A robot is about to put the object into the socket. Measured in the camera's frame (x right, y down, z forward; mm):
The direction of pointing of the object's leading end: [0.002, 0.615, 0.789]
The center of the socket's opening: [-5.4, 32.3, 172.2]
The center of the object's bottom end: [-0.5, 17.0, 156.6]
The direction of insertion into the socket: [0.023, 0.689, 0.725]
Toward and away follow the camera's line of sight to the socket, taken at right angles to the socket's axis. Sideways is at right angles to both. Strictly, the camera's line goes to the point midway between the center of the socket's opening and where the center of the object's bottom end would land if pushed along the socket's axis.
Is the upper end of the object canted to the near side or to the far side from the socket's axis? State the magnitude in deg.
Near side, 6°
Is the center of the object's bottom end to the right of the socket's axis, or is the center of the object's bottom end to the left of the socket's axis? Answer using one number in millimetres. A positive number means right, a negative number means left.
5.5
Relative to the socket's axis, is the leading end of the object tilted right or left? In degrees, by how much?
Left, 1°
